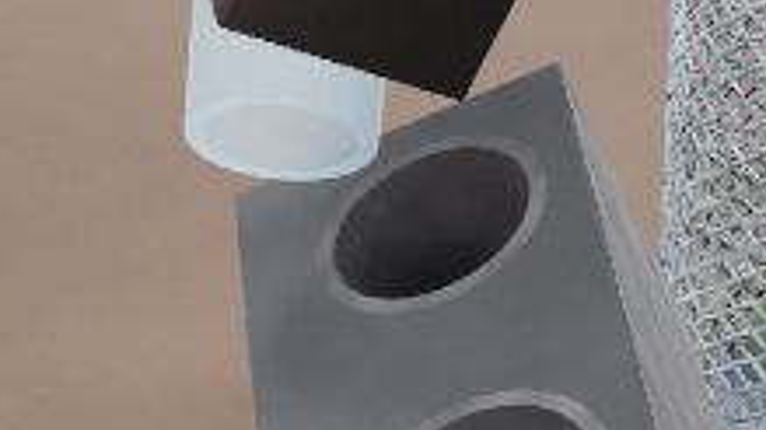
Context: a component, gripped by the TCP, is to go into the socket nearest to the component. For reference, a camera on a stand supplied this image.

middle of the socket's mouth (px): [430, 221]
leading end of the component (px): [281, 137]
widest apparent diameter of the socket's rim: 213 px
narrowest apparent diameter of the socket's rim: 127 px
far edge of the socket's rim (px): [398, 168]
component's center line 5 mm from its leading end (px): [286, 79]
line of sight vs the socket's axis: 53°
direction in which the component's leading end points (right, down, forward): [-0.09, 0.90, 0.43]
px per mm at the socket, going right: 12.3
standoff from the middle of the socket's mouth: 14 mm
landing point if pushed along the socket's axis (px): [351, 257]

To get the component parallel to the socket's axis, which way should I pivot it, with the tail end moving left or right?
left

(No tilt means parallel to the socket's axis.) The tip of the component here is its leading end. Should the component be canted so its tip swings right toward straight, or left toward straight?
Right

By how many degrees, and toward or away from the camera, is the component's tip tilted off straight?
5 degrees, toward the camera.
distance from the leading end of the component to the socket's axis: 7 mm
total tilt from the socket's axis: 32°
